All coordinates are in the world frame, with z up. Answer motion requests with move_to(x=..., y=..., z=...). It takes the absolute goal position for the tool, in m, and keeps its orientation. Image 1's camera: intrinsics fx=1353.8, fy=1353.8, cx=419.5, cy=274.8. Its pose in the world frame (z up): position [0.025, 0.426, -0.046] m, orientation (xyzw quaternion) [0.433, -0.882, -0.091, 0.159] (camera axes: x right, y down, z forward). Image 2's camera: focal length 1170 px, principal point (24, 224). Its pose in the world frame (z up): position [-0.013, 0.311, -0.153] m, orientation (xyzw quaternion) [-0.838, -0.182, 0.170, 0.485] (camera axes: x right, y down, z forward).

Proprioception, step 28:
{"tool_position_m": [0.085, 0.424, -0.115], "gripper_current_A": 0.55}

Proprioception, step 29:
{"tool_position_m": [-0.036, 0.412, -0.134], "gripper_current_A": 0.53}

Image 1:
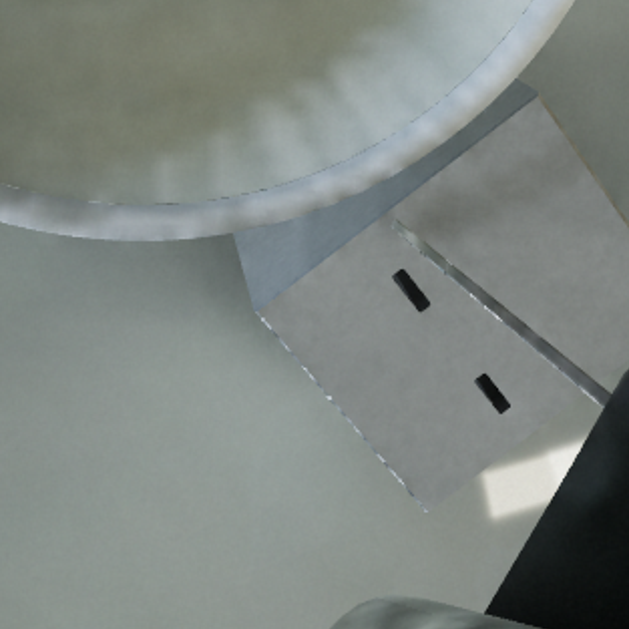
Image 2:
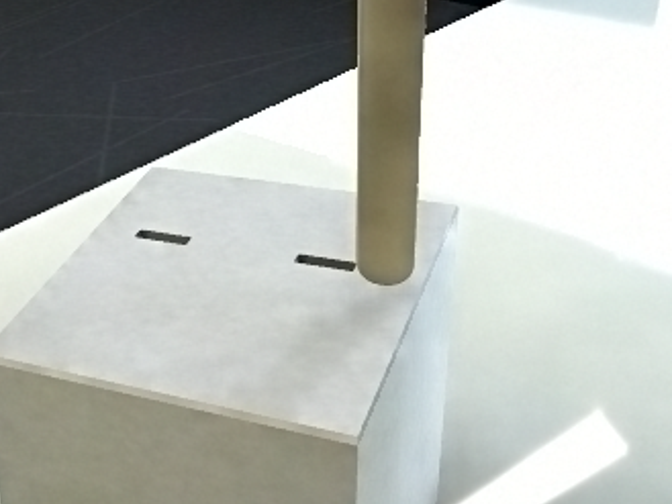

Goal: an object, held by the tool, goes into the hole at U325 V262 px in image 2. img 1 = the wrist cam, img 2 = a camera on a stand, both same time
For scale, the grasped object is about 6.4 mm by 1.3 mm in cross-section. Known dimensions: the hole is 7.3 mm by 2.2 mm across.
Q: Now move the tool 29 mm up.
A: move_to(x=-0.036, y=0.412, z=-0.105)
